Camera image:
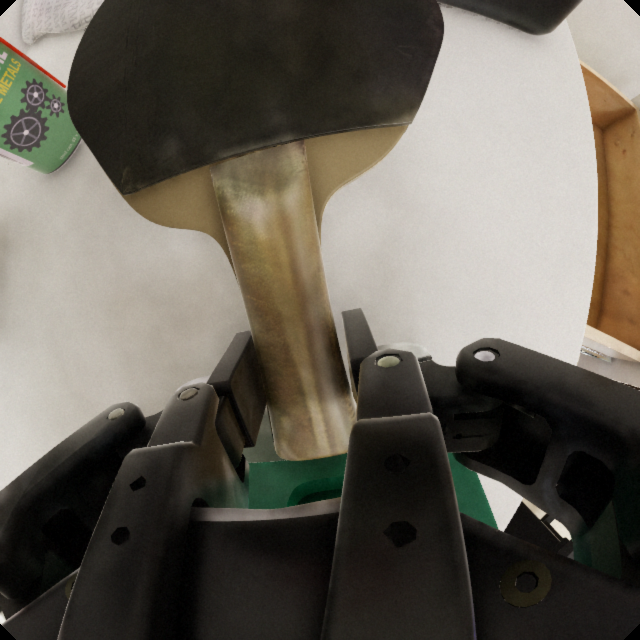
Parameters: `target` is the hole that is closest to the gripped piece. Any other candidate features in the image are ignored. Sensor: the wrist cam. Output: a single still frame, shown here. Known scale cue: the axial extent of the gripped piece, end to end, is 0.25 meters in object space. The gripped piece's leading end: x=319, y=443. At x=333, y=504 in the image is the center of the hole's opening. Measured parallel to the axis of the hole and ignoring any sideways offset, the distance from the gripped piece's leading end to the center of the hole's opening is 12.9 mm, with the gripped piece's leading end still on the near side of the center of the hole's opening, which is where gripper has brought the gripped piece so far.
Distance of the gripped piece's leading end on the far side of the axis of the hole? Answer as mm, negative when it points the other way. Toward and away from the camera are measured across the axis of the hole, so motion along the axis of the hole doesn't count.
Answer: 20.0
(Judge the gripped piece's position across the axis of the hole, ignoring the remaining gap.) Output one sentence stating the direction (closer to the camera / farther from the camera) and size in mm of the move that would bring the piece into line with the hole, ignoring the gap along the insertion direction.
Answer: Move it 20.0 mm closer to the camera.
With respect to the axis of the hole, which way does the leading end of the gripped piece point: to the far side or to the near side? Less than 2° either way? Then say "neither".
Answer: Near side
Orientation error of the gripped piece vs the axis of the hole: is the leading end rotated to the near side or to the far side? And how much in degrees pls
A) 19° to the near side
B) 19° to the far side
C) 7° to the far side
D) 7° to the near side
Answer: A
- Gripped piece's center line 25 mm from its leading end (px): x=305, y=382
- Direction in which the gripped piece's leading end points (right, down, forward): [0.18, 0.96, 0.22]
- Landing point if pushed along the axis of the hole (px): x=323, y=460
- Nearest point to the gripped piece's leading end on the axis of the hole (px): x=329, y=490
